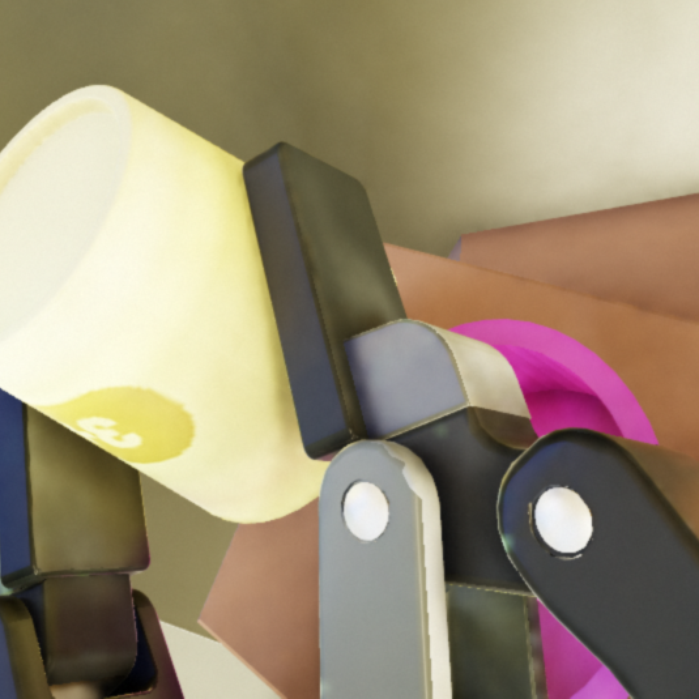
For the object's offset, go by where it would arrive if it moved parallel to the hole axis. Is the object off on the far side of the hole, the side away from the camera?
Yes

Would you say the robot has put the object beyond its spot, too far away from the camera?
Yes

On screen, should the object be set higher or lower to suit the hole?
lower

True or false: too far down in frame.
False

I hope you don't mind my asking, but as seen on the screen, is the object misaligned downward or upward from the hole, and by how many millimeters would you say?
Upward, 6.6 mm
